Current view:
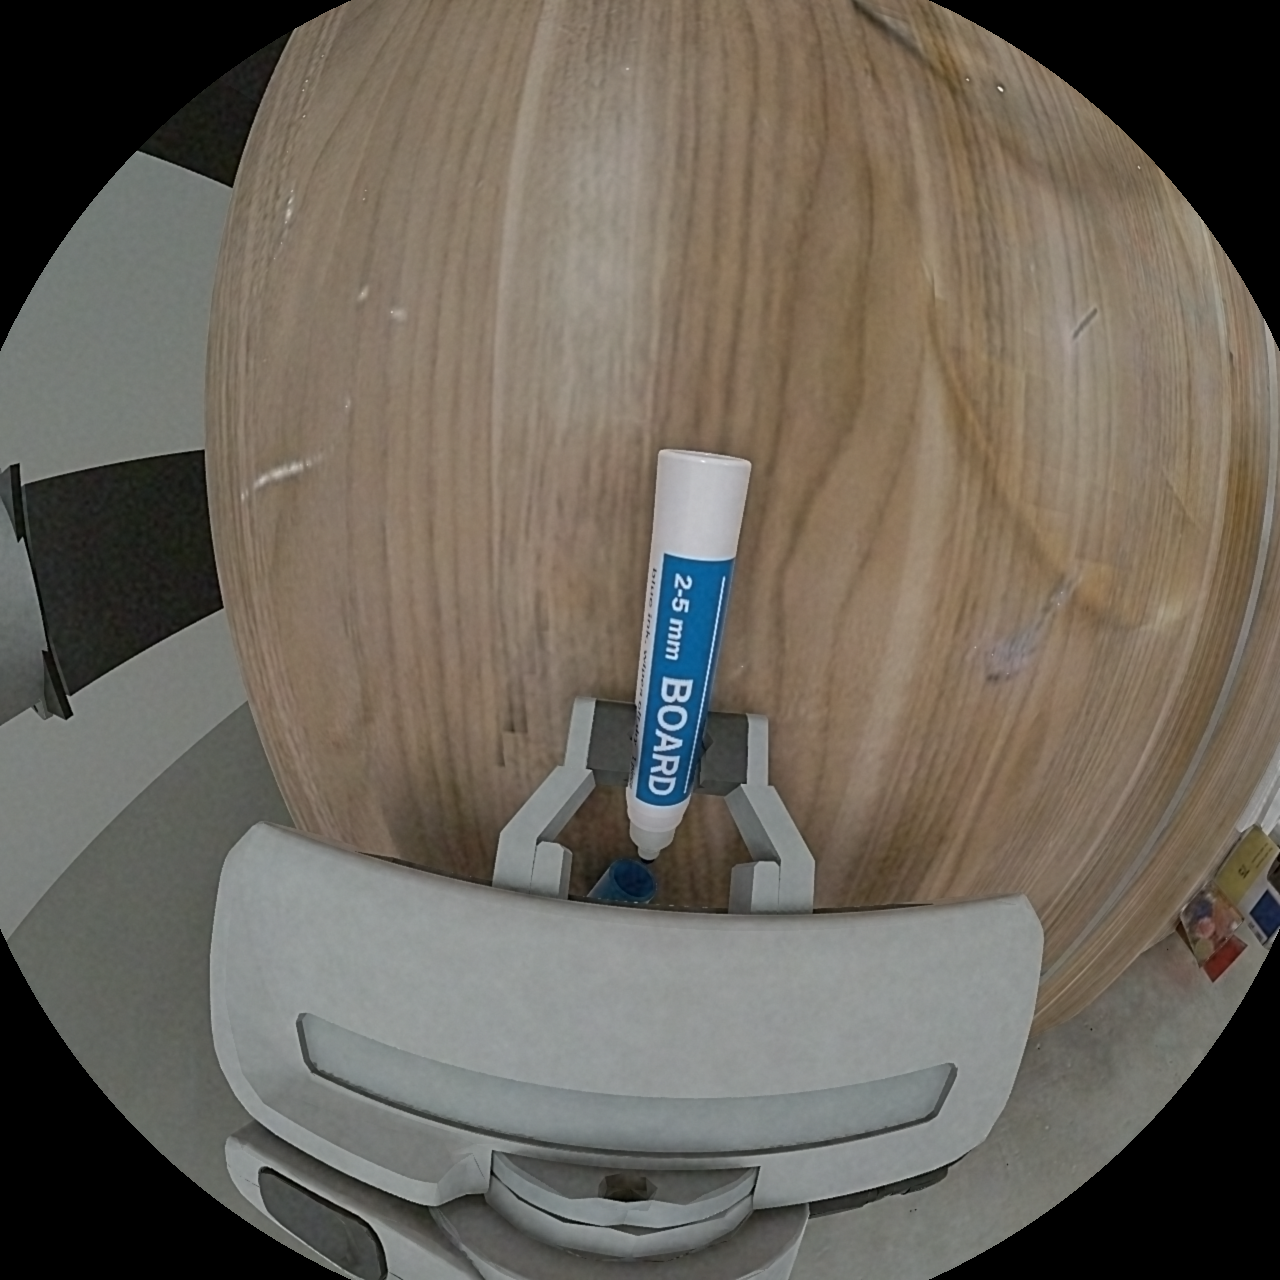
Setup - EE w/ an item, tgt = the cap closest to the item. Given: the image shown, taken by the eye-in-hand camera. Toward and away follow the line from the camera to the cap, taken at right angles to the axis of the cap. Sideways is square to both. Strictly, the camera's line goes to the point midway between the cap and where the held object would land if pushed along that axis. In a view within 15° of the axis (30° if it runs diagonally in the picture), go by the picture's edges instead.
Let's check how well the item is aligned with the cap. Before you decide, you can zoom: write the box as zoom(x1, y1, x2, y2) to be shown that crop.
zoom(560, 760, 740, 940)
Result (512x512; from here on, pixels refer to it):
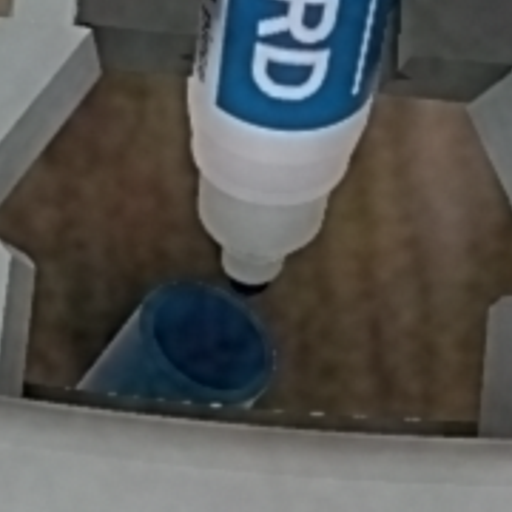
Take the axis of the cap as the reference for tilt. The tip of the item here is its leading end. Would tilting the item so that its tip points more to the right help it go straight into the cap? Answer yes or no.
no
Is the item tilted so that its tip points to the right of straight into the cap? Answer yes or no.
yes
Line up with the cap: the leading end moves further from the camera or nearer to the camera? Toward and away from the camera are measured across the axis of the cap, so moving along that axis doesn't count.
Further
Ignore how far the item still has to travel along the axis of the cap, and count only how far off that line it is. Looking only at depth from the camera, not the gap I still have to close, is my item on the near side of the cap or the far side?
It's on the near side.
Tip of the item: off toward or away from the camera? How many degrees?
Away, 14°
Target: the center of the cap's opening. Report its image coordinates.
(209, 339)
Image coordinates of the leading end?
(246, 295)
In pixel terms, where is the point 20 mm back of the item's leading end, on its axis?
(265, 176)
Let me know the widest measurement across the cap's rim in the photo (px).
124
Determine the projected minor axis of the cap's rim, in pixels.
85
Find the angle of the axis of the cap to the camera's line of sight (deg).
46
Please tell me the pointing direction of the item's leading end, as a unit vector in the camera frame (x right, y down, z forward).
[-0.09, 0.90, 0.43]
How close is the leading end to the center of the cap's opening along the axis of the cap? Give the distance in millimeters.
10.6 mm
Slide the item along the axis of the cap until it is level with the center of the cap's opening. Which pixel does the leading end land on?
(202, 348)
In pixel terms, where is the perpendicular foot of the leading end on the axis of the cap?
(253, 287)
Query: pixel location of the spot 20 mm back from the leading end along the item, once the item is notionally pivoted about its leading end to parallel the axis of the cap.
(338, 182)
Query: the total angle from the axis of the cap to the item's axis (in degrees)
22
